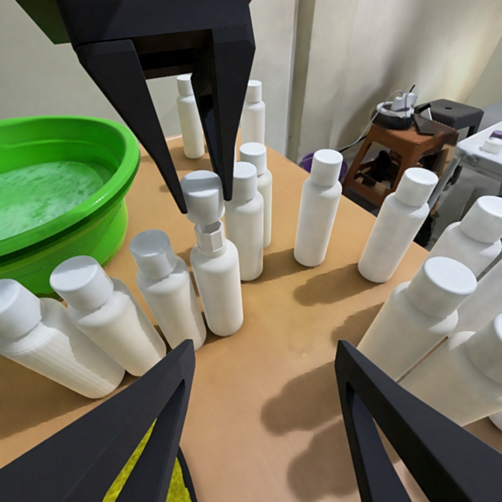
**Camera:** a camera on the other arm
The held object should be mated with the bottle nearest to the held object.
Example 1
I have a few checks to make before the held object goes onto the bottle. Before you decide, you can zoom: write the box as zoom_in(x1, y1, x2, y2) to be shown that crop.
zoom_in(150, 130, 260, 240)
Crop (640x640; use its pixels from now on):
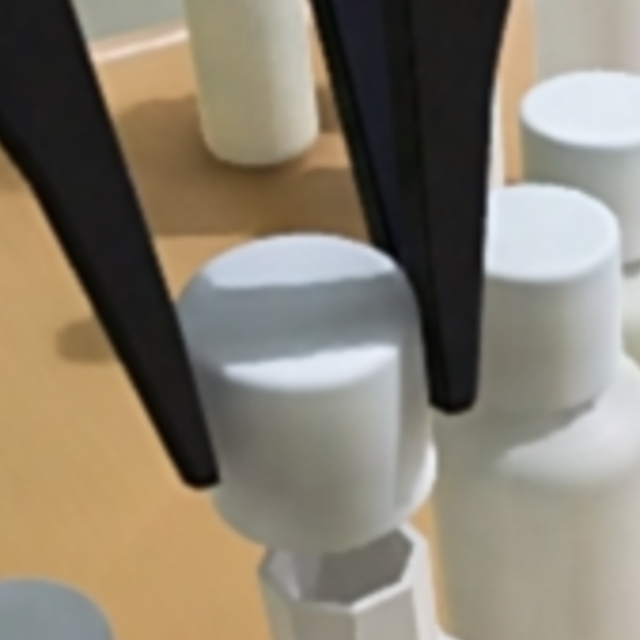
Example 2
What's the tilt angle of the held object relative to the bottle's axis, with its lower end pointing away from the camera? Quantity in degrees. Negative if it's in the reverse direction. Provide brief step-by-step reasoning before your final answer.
If it were straight, the held object would be seen about 53° from end-on
It's seen about 47° from end-on
Its upper end leans 53 - 47 = 6° toward the camera, so its lower end points away from the camera
So: 6
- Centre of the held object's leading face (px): (322, 473)
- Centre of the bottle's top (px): (342, 556)
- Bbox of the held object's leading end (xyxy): [207, 398, 435, 555]
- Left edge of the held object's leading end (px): (207, 490)
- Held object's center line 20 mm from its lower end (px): (296, 327)
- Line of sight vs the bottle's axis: 50 degrees
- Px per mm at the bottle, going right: 8.6
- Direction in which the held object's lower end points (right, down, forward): [-0.01, 0.62, 0.79]
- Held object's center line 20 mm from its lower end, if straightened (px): (294, 316)
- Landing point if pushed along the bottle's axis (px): (337, 558)
